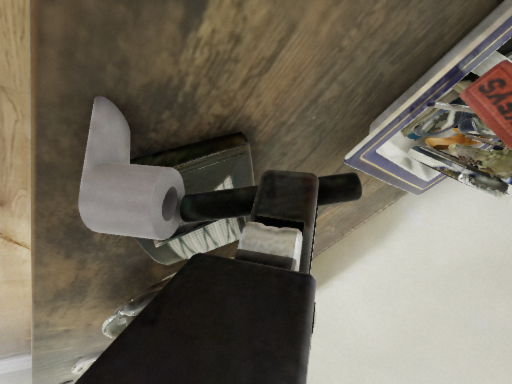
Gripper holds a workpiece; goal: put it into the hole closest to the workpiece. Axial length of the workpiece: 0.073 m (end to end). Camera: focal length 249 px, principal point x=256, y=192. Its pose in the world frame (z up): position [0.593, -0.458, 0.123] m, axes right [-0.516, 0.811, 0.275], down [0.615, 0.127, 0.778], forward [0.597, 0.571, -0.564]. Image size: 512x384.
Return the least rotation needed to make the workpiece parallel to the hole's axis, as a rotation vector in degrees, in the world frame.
[6, 8, -8]
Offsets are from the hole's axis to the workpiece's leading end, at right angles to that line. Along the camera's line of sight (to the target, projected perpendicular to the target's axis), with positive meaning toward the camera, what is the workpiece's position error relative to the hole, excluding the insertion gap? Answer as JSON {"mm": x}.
{"mm": -9}
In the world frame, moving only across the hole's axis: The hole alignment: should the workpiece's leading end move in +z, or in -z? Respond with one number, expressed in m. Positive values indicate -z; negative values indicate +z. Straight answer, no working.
-0.003
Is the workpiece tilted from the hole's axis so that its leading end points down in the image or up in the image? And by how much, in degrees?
down, 13°
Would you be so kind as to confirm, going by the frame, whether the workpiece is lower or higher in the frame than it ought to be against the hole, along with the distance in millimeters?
Lower, 2 mm
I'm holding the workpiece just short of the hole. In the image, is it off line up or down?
down
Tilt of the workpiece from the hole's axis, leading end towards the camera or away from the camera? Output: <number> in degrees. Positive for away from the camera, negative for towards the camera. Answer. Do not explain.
3
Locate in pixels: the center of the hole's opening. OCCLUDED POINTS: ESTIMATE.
x=170, y=203
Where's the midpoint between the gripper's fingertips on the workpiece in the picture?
x=289, y=186
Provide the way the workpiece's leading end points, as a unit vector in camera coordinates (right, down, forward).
[-0.98, 0.13, 0.15]
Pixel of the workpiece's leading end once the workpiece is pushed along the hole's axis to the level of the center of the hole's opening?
x=179, y=208
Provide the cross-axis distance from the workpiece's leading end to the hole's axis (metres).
0.009 m
